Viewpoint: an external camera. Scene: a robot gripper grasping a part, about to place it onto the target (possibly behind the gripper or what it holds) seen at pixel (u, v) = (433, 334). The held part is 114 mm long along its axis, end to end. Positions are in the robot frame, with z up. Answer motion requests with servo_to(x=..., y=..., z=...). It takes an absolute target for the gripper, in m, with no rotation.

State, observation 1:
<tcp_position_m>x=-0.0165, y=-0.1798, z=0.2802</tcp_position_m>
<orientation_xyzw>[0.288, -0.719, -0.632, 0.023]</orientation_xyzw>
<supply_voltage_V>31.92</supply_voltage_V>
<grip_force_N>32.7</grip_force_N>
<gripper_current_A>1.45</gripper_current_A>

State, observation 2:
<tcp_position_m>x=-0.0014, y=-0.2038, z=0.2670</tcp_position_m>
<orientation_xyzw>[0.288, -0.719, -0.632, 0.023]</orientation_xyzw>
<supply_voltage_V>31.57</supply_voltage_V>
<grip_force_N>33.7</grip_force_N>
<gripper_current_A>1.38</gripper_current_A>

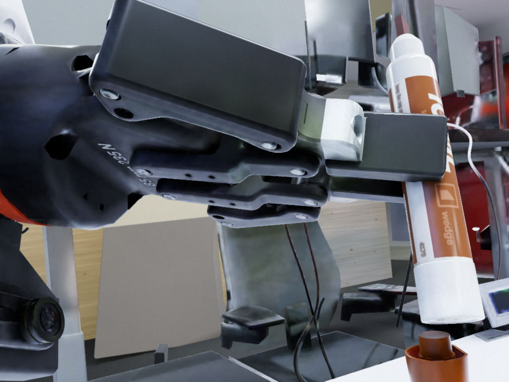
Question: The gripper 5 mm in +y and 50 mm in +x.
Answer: servo_to(x=0.0486, y=-0.1988, z=0.2670)
